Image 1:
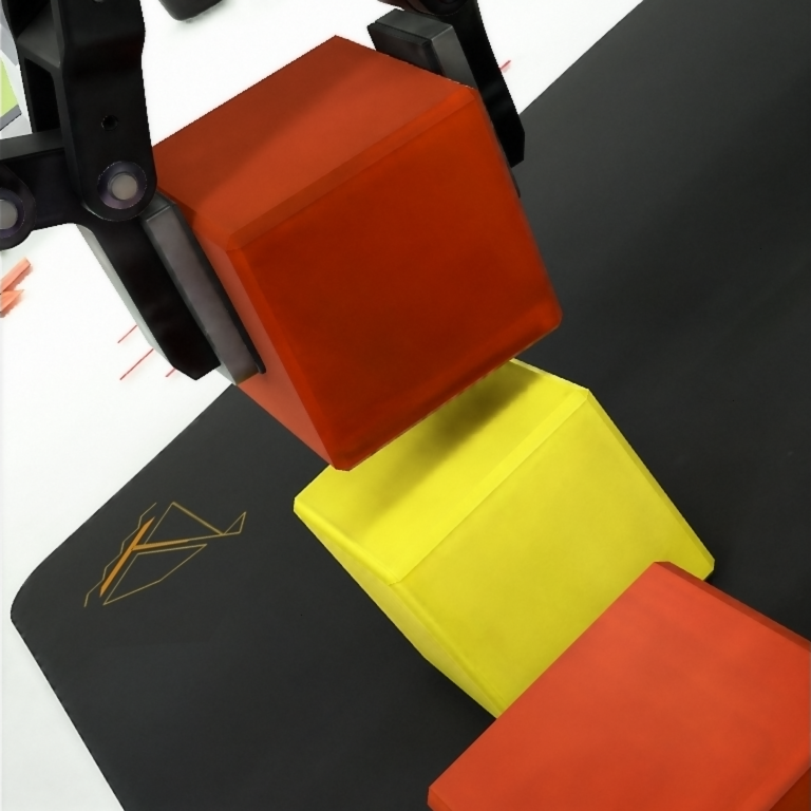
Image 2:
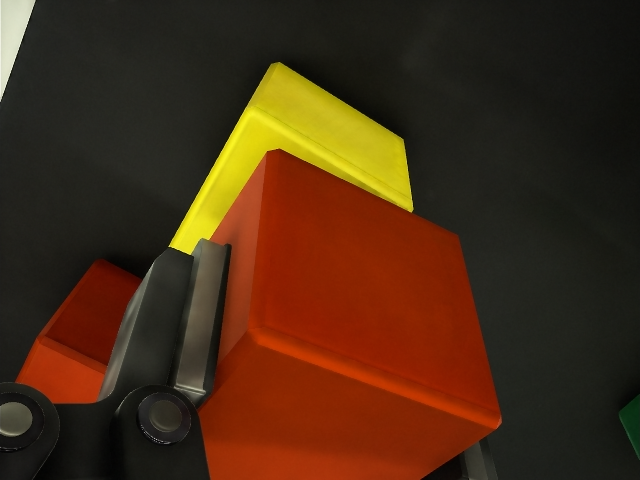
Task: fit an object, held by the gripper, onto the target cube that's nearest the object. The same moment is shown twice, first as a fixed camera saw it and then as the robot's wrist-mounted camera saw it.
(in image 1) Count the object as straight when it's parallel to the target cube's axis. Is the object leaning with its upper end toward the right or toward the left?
Its upper end is leaning toward the right.
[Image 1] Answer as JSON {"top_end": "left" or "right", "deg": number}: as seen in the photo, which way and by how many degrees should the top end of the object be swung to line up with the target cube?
{"top_end": "left", "deg": 12}
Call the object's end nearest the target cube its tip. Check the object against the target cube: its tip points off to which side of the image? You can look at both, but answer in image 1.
Left
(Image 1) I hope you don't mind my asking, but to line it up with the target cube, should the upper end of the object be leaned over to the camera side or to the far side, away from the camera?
Far side
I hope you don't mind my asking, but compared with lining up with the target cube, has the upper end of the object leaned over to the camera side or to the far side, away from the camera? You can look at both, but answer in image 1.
Camera side
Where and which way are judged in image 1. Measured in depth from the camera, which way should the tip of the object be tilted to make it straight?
Toward the camera
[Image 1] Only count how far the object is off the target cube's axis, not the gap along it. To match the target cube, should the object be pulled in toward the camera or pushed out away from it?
Pulled in
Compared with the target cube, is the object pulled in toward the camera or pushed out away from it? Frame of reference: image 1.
Pushed out
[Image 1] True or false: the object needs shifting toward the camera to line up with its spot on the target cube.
True
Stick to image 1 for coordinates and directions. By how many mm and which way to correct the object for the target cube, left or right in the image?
5.5 mm left
